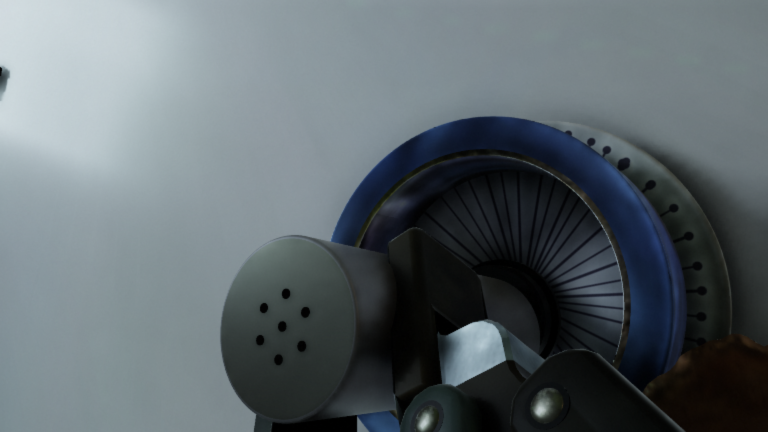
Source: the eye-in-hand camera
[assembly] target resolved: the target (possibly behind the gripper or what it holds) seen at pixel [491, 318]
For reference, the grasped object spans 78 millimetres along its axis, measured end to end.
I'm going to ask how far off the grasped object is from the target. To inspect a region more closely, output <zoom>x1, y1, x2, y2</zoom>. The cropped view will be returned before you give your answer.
<zoom>180, 32, 580, 432</zoom>
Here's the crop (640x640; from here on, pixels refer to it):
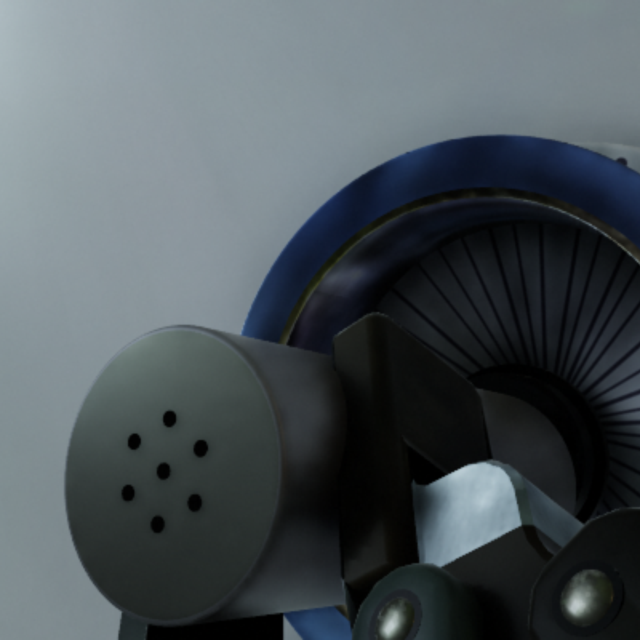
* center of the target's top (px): (497, 459)
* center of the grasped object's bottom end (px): (485, 486)
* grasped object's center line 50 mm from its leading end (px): (316, 478)
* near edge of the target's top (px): (583, 451)
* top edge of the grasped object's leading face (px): (478, 393)
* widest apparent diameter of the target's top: 177 px
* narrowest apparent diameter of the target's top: 161 px
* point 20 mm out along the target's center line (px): (448, 461)
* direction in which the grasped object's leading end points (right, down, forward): [0.56, 0.17, 0.81]
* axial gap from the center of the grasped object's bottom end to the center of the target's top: 3.9 mm
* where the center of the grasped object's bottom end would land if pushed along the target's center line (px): (494, 485)
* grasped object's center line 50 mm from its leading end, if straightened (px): (332, 503)
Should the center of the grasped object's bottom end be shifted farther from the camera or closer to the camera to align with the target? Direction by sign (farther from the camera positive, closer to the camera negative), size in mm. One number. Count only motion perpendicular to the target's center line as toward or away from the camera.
-1.1
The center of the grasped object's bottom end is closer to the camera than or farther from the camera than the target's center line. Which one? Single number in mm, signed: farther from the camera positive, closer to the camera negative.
1.1
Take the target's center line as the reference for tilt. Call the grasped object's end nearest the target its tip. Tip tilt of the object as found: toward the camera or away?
As found, the tip is tilted 3° toward the camera.
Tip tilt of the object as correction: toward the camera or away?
As correction, the tip should be tilted 3° away from the camera.
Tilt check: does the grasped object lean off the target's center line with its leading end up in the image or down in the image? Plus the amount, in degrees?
down, 4°
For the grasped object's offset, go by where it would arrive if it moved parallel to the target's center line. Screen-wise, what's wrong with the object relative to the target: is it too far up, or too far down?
It's too far down on the screen.
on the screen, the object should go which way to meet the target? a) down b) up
b
